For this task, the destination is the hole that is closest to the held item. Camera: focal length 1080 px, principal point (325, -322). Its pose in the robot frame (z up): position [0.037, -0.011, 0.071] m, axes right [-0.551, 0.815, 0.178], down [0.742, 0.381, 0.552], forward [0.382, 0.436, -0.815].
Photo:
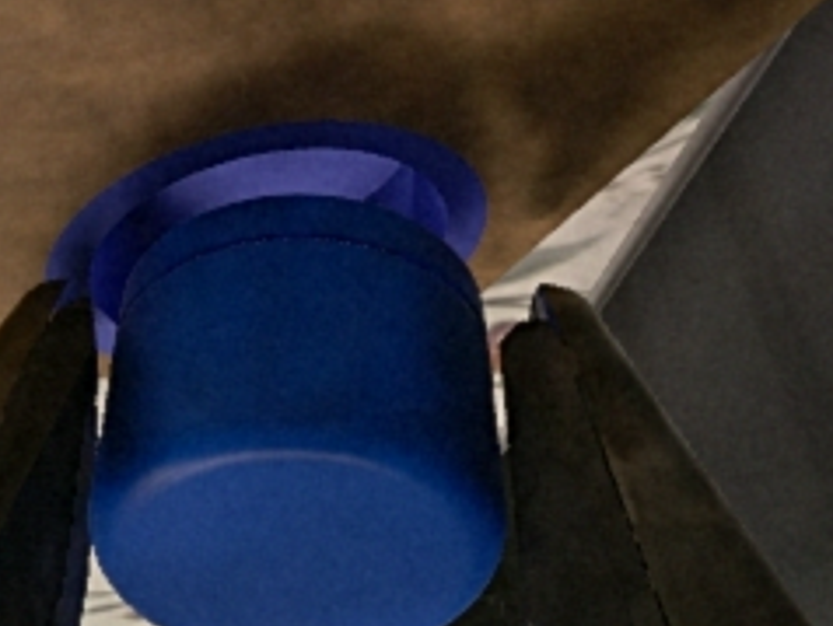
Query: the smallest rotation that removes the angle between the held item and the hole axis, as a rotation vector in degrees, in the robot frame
[-14, 2, 0]
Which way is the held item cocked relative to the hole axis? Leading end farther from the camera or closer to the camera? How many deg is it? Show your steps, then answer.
If it were straight, the held item would be seen about 65° from end-on
It's seen about 55° from end-on
Its tail end leans 65 - 55 = 10° closer to the camera, so its leading end points farther from the camera
So: farther, 10°
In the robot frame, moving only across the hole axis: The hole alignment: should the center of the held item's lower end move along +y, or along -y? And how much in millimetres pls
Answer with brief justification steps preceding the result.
Move right ≈ -1.7 mm, along [-0.60, 0.80, 0.00]
Move farther from the camera ≈ 1.5 mm, along [0.80, 0.60, 0.00]
y: -1.7 × 0.8 + 1.5 × 0.6 = -0.5 mm
So: -y, 0.5 mm
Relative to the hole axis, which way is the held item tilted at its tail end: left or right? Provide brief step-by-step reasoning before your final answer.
Leading end at (302, 320)
10 mm back along its center line: (299, 447)
If it were straight, that would be at (323, 456)
The difference has a component of 22.5 px left
At about 13.38 px/mm, that's 22.5 / 13.38 = 1.7 mm
Its tail end leans asin(1.7 / 10) = 10° that way, so its leading end points right
So: left
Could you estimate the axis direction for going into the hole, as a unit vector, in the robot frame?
[0.00, 0.00, -1.00]
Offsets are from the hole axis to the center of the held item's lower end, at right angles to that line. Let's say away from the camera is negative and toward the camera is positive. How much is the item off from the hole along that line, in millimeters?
+1.5 mm
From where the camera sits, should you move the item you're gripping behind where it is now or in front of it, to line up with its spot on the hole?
Behind
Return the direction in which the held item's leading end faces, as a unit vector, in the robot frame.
[0.04, 0.24, -0.97]
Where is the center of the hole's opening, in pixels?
(273, 257)
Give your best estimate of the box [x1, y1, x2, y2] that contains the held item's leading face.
[121, 191, 482, 432]
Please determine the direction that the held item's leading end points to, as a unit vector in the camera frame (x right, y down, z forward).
[0.00, -0.41, 0.91]
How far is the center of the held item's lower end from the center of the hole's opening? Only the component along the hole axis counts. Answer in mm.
6.4 mm
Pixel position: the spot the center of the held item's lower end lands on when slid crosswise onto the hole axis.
(283, 333)
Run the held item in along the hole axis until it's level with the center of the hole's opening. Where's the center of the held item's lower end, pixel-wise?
(291, 245)
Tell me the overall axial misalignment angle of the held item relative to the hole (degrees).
14°
